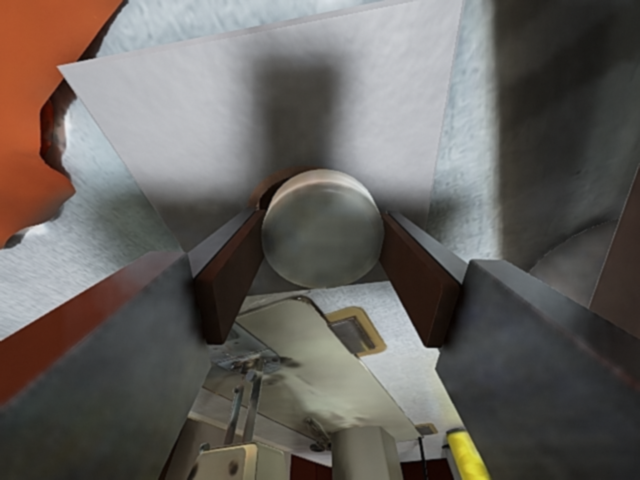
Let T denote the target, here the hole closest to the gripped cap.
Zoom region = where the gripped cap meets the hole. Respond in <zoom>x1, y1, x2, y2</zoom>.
<zoom>200, 70, 440, 310</zoom>
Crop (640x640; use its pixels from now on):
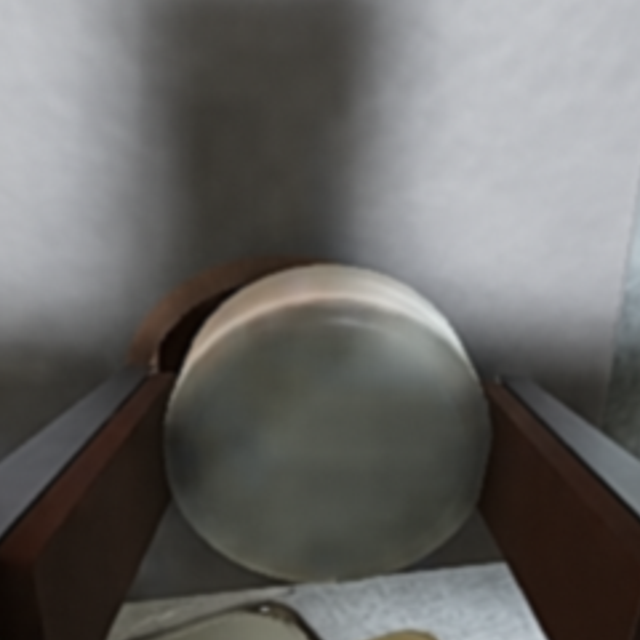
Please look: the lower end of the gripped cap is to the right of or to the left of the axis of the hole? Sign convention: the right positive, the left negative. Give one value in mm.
5.9
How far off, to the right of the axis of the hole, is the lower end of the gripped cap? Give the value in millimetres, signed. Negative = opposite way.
5.9
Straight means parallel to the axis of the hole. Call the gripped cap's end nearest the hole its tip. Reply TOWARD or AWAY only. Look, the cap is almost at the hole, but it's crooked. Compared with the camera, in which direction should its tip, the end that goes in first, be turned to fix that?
TOWARD
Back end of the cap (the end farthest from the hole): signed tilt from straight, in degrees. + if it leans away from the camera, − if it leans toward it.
-5°
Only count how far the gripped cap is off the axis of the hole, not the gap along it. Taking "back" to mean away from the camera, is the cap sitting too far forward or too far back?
too far forward
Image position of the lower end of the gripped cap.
(325, 405)
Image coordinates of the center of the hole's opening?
(286, 412)
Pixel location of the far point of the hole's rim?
(288, 512)
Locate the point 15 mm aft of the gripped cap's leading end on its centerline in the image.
(328, 463)
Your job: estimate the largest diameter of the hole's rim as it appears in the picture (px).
279 px
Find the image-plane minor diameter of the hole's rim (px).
230 px
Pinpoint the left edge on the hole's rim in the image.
(147, 412)
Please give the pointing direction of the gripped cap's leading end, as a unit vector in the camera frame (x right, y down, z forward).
[-0.02, -0.55, 0.83]
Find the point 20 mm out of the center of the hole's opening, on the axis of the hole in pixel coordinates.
(282, 500)
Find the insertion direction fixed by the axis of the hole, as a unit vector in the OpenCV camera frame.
[-0.02, -0.62, 0.78]
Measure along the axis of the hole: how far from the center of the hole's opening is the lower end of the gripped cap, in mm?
4.2 mm
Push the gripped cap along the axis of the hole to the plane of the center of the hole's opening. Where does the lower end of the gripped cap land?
(324, 389)
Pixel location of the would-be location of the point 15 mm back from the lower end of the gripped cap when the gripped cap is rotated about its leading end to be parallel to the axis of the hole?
(328, 471)
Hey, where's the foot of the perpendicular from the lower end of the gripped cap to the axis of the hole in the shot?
(285, 428)
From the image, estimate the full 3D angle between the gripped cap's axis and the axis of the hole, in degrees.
5°
